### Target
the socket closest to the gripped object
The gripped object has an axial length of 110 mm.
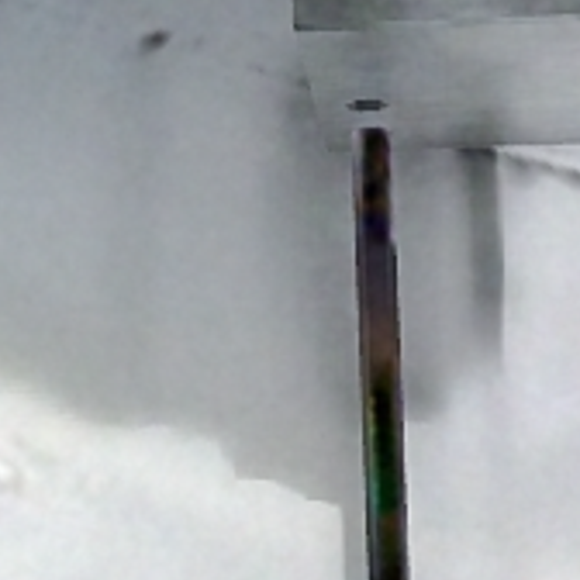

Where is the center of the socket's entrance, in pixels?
(367, 105)

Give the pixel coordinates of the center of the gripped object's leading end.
(371, 132)

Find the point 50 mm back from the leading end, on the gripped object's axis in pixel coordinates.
(385, 509)

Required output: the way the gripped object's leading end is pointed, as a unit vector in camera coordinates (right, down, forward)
[-0.04, -1.00, 0.07]

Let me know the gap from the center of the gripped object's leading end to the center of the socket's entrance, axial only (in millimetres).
4.1 mm

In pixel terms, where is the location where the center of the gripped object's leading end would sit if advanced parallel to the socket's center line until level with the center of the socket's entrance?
(370, 102)

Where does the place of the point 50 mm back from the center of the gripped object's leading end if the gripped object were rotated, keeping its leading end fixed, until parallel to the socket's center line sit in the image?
(385, 506)

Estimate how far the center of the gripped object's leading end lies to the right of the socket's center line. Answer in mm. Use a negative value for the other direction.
0.4

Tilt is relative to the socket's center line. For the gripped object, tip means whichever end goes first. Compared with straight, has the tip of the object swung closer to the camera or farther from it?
farther

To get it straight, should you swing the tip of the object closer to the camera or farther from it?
closer

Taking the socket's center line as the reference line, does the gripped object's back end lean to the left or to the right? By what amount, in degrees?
0°

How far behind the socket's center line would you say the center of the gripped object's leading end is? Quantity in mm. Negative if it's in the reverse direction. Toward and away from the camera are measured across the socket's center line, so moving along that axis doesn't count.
-1.6

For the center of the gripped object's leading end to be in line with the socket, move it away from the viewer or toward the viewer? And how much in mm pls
away, 1.6 mm
